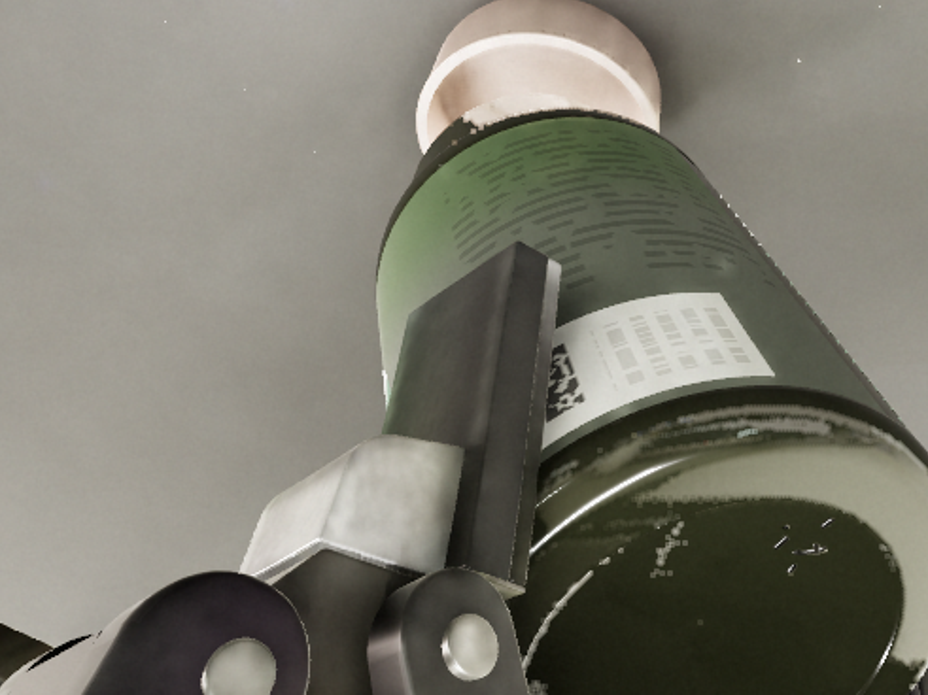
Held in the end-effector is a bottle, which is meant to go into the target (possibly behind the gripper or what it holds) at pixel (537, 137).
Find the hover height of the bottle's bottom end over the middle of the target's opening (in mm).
18.7 mm
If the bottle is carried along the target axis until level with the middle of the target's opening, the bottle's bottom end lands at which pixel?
(537,145)
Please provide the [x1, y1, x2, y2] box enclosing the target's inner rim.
[428, 44, 648, 220]
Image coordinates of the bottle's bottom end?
(526,201)
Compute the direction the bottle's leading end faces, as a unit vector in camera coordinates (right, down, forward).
[-0.27, -0.40, 0.88]
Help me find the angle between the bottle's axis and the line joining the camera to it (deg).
29°
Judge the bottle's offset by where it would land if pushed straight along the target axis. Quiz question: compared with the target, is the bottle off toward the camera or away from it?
Away from it
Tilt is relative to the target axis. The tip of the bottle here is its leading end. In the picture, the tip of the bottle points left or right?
left
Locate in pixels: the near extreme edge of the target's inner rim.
(556,45)
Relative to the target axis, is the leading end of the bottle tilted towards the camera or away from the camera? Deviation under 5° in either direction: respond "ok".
Away
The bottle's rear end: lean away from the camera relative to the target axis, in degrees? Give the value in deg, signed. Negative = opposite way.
-18
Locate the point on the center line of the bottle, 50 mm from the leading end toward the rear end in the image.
(582,336)
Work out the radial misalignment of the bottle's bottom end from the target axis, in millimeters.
2.1 mm
